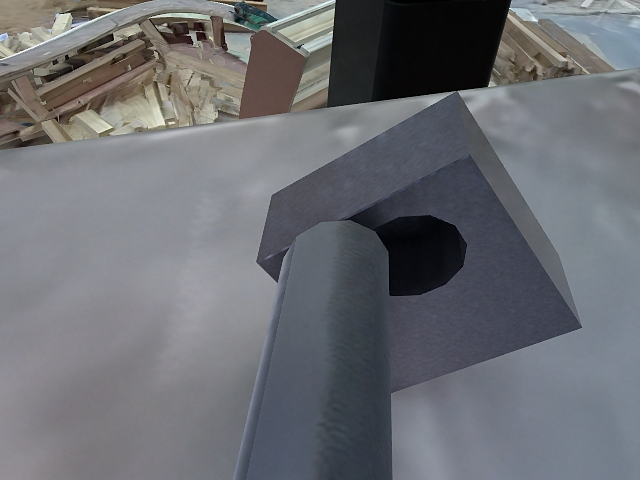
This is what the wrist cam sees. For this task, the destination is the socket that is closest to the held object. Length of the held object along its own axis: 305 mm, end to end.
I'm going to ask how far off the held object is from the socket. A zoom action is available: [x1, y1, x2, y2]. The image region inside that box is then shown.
[100, 90, 490, 480]
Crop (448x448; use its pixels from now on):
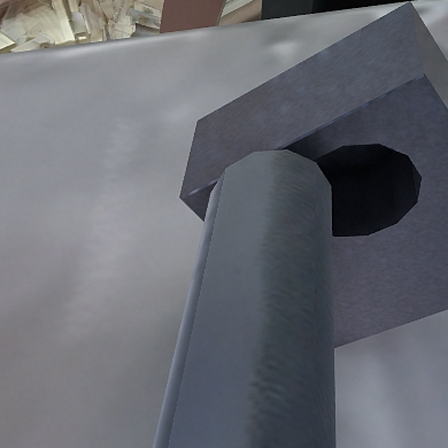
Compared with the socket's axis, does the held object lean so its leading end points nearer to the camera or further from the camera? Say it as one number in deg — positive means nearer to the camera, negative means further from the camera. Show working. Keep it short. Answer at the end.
If it were straight, the held object would be seen about 43° from end-on
It's seen about 34° from end-on
Its tail end leans 43 - 34 = 9° nearer to the camera, so its leading end points further from the camera
Answer: -9
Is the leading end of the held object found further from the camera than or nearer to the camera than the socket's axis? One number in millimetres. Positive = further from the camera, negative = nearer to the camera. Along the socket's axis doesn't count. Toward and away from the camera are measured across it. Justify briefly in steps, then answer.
Leading end at x=270, y=202, socket at x=355, y=193
Gap along the axis ≈ 7.4 mm
Pushed straight in, it lands at x=271, y=185
Its miss has a component of 5.6 px nearer to the camera
Scale that way ≈ 2.44 px/mm
Offset = 5.6 / 2.44 = 2.3 mm
Answer: -2.3
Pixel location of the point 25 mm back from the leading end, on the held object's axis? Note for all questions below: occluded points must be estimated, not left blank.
x=265, y=253
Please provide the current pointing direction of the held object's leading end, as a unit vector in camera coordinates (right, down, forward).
[0.07, -0.51, 0.85]
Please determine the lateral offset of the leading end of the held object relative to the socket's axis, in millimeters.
25.6 mm
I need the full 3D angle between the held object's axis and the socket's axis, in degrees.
10°
